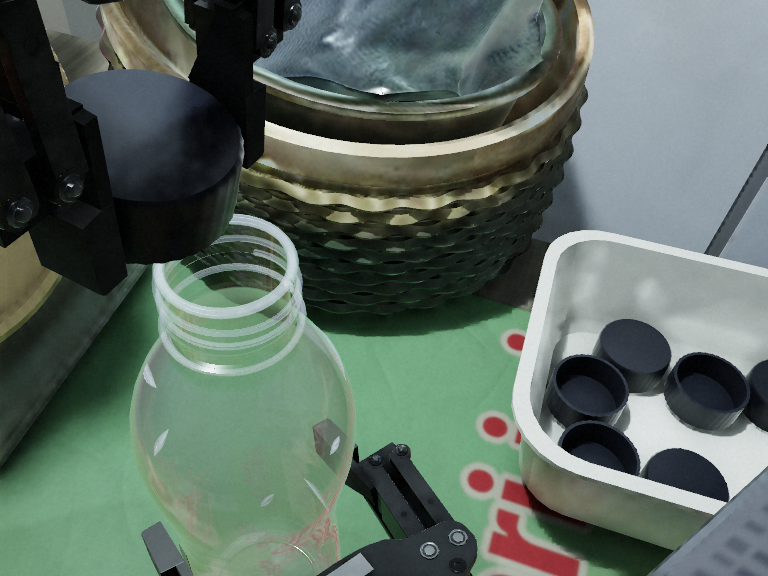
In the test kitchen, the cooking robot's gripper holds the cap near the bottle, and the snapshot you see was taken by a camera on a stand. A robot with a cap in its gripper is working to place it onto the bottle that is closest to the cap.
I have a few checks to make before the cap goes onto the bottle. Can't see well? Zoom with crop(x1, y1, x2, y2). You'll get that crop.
crop(0, 30, 440, 470)
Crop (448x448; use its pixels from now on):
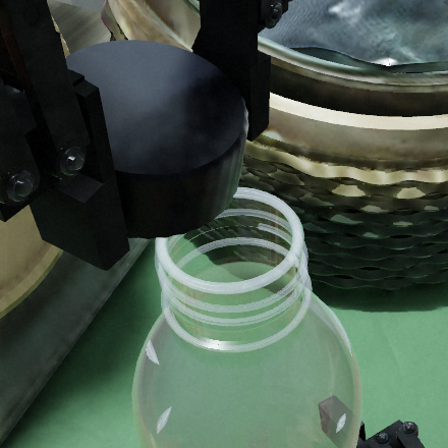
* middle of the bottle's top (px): (230, 234)
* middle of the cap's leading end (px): (144, 165)
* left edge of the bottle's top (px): (154, 245)
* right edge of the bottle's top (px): (302, 222)
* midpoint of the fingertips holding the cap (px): (164, 168)
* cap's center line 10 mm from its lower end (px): (145, 131)
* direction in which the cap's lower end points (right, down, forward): [-0.27, 0.59, 0.76]
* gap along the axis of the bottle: 16.6 mm
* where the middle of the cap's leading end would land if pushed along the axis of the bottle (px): (157, 220)
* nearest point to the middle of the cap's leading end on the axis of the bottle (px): (223, 179)

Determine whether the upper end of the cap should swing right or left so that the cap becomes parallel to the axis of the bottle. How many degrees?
9 deg left

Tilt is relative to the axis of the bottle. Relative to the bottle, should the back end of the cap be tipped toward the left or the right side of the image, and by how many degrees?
Toward the left side, 9 degrees

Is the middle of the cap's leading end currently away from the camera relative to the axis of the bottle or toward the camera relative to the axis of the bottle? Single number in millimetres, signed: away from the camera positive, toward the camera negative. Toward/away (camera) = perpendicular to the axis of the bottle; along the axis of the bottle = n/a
+8.0

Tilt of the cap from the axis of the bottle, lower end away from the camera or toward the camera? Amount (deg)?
8 deg away

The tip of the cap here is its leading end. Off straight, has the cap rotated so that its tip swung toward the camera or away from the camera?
Away from the camera
